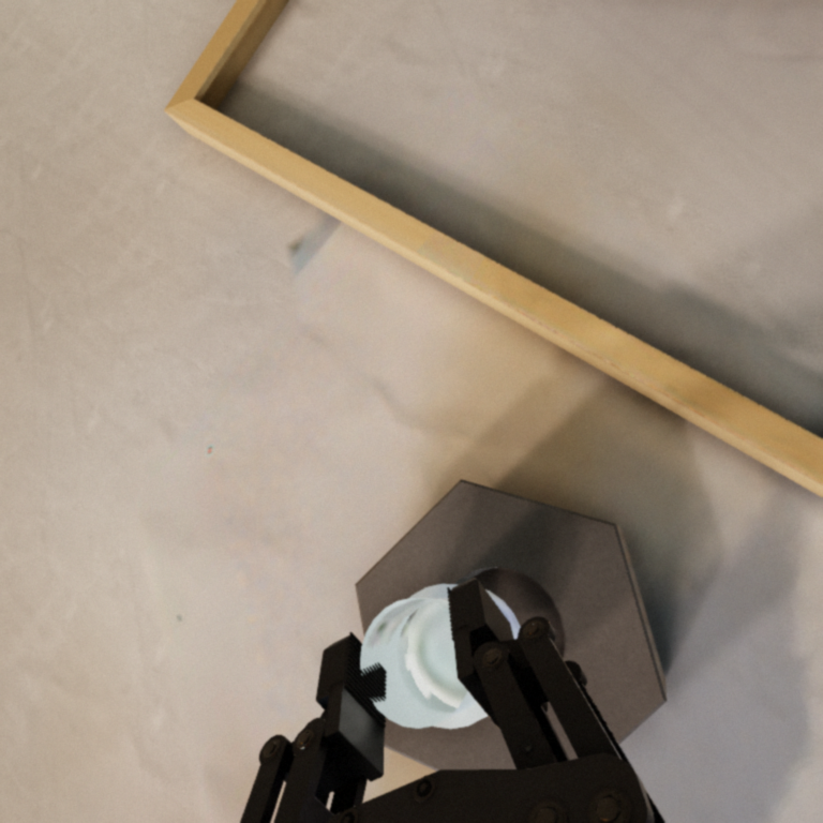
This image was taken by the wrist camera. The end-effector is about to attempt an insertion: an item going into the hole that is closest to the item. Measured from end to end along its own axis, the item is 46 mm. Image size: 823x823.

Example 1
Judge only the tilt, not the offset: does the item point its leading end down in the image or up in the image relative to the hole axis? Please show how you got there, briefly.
Leading end at [466, 649]
30 mm back along its center line: [434, 658]
If it were straight, that would be at [437, 662]
The difference has a component of 3.7 px up in the image
At about 4.0 px/mm, that's 3.7 / 4.0 = 0.9 mm
Its back end leans asin(0.9 / 30) = 2° that way, so its leading end points down in the image
Answer: down

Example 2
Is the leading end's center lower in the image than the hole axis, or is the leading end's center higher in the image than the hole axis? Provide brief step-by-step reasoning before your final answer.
Leading end at [466, 649], hole at [496, 637]
Gap along the axis ≈ 8.2 mm
Pushed straight in, it lands at [473, 646]
Its miss has a component of 9.9 px down in the image
Scale that way ≈ 3.35 px/mm
Offset = 9.9 / 3.35 = 3.0 mm
Answer: lower

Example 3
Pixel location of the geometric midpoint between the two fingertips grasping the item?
[415, 625]

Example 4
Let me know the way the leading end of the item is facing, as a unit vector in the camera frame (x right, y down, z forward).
[0.35, 0.23, 0.91]

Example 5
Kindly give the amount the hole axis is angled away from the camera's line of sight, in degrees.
14°
